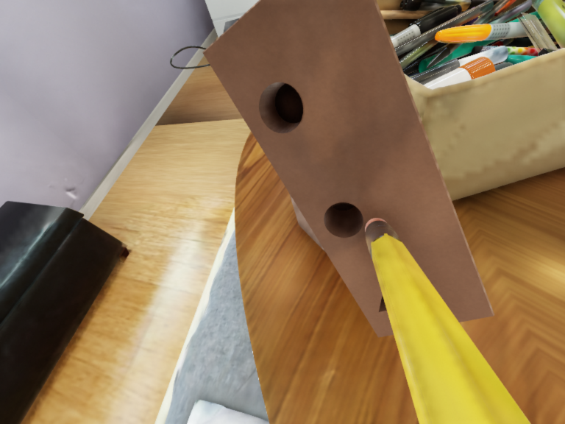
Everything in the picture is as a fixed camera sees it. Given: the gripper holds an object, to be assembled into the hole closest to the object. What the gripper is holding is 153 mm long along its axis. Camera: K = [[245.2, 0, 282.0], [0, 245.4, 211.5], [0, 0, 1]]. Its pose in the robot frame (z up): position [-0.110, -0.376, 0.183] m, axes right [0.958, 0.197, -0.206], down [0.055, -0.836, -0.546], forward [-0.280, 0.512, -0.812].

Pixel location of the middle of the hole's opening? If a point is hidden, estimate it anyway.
[343, 220]

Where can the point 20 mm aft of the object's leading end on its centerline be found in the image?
[388, 253]

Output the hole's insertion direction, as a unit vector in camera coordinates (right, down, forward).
[0.20, -0.46, 0.87]

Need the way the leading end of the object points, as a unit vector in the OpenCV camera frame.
[0.24, -0.19, 0.95]

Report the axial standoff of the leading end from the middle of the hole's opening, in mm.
8.9

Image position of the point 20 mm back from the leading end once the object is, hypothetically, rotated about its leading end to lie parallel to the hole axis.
[388, 276]

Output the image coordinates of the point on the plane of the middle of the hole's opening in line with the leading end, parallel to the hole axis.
[373, 214]

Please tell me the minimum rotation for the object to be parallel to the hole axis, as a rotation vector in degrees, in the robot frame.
[16, 2, 1]

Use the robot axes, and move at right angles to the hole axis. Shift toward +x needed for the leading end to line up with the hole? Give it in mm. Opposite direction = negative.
-9.2

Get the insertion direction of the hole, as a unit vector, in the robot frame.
[-0.08, 0.87, -0.49]

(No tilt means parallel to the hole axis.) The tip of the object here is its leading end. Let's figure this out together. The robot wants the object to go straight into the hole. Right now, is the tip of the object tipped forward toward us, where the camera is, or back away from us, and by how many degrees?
Back away from us, 16 degrees.

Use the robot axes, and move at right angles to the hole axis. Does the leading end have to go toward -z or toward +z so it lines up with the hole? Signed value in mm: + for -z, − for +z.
+1.8

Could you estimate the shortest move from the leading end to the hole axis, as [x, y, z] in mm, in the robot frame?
[-9.2, -1.9, -1.8]

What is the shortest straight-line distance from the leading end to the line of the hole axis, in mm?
9.5
